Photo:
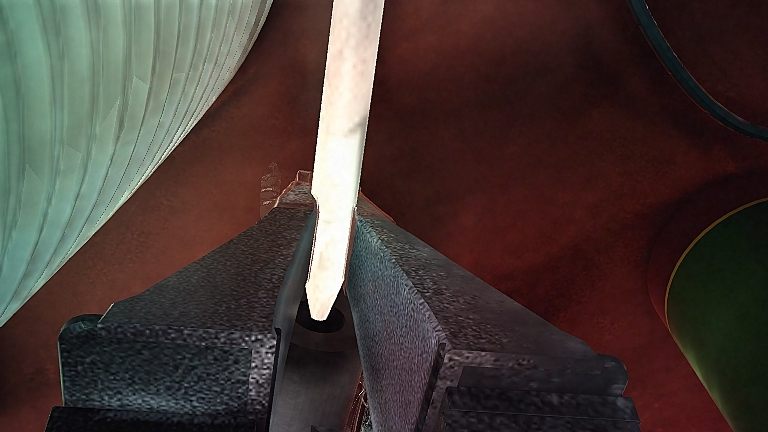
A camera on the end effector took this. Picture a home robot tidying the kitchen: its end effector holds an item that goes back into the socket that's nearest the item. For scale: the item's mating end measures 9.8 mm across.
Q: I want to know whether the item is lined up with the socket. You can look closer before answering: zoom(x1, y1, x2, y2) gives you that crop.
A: zoom(240, 150, 470, 380)
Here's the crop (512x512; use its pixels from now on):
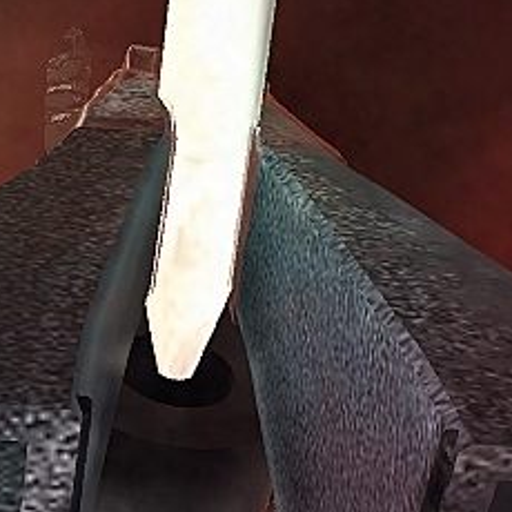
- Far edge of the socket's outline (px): x=183, y=337
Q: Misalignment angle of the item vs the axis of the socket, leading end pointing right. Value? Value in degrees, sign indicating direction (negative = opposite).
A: 6
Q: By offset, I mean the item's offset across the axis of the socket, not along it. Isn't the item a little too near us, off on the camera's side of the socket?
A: Yes
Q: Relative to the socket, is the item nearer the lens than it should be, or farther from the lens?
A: Nearer
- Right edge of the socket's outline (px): x=234, y=385
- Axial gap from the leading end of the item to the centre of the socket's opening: 3.3 mm
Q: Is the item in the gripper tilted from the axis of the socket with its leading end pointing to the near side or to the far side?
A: Near side
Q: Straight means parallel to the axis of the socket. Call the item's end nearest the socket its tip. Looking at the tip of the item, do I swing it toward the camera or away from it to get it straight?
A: Away
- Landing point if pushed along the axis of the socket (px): x=168, y=397
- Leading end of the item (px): x=175, y=371
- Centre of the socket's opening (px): x=174, y=369
